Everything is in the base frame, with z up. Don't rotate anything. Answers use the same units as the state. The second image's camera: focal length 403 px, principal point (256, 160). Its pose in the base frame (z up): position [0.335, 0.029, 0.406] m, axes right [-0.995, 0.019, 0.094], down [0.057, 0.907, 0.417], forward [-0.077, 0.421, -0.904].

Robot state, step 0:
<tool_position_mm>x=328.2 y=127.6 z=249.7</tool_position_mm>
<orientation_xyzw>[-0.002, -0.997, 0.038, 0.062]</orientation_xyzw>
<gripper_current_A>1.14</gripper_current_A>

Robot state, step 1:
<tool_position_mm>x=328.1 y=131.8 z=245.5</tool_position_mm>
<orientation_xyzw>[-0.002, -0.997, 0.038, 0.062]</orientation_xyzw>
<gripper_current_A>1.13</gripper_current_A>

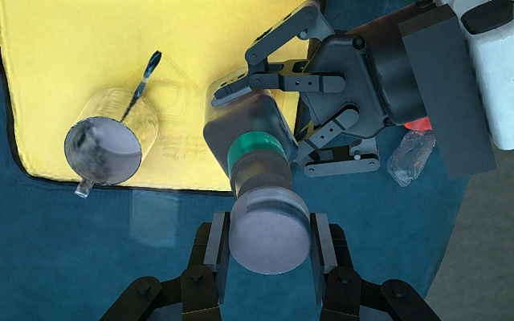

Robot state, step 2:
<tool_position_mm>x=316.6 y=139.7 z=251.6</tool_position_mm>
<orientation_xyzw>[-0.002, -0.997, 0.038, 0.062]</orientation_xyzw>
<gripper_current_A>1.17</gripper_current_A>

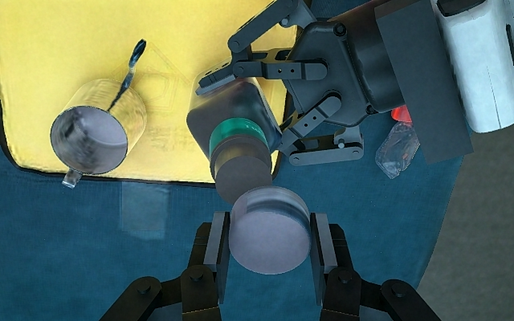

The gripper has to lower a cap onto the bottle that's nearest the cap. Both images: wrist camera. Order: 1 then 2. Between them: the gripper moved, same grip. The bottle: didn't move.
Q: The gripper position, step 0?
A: x=328.2 y=127.6 z=249.7

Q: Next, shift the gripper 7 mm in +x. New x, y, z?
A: x=323.6 y=139.7 z=251.6
